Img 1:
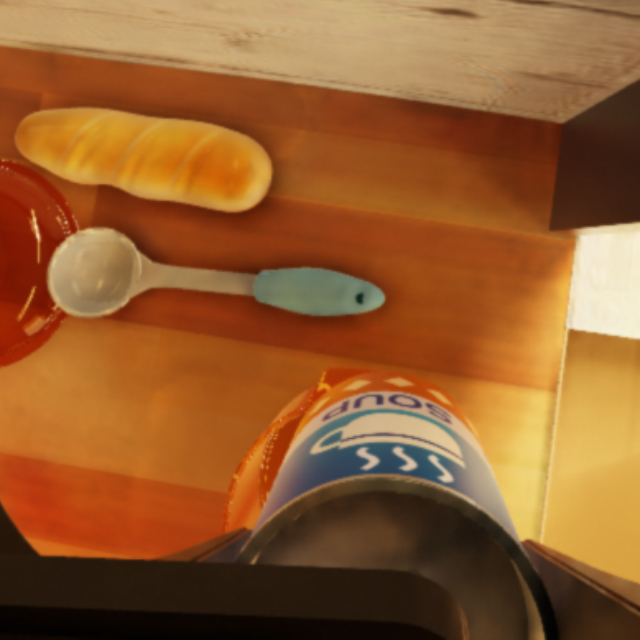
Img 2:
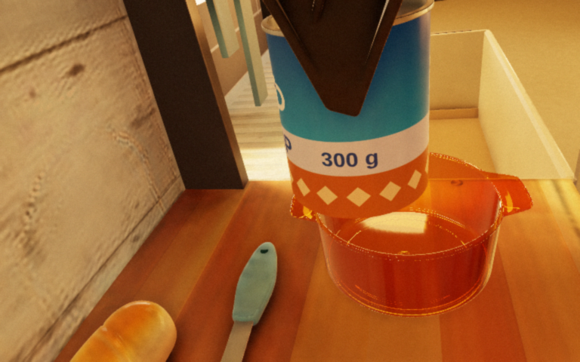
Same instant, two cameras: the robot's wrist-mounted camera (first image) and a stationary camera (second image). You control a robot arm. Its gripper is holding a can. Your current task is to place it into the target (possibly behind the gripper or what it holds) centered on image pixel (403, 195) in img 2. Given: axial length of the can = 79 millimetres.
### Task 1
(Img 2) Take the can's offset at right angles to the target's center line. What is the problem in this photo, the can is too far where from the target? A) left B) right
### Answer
A
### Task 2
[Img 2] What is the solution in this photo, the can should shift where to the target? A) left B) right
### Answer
B
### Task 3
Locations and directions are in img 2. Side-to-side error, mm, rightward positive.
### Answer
-20.6 mm
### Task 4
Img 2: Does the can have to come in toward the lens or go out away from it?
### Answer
in
